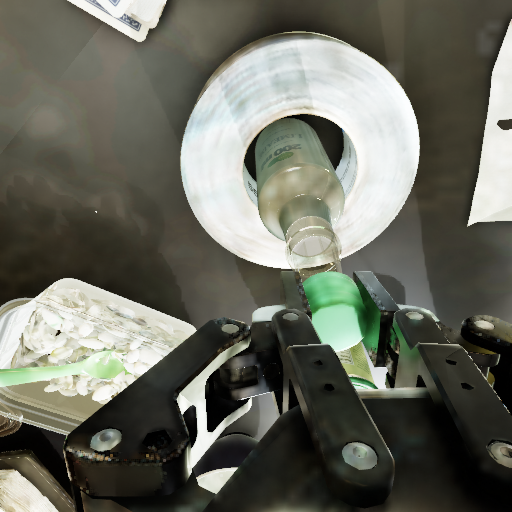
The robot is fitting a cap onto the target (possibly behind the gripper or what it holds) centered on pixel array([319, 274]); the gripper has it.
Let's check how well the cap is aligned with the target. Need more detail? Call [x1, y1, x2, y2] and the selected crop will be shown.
[260, 220, 380, 340]
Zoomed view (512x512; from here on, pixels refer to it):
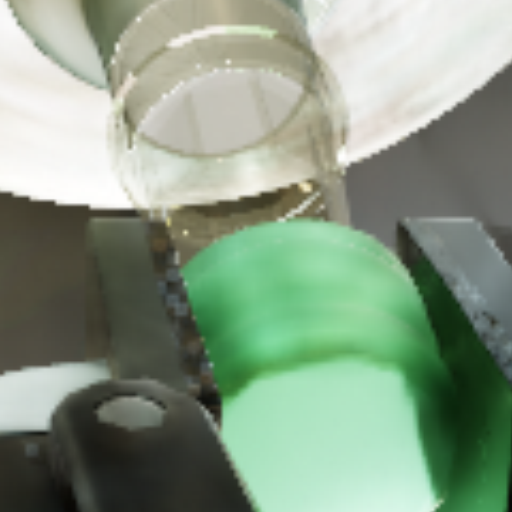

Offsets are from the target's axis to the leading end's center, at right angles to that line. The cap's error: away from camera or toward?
Away from the camera.

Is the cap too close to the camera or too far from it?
Too far

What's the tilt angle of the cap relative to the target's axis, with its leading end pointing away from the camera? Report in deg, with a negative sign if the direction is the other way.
1

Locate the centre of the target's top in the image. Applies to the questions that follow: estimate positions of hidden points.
(252, 234)

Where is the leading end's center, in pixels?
(285, 328)

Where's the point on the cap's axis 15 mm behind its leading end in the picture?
(314, 435)

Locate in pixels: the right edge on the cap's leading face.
(418, 296)

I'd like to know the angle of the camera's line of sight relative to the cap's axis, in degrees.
39°

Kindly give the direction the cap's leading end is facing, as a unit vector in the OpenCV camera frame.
[-0.03, -0.53, 0.85]

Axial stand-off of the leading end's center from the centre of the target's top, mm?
11.3 mm

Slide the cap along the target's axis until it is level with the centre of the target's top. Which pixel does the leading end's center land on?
(266, 257)

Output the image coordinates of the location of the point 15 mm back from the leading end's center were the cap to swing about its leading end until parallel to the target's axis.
(313, 437)
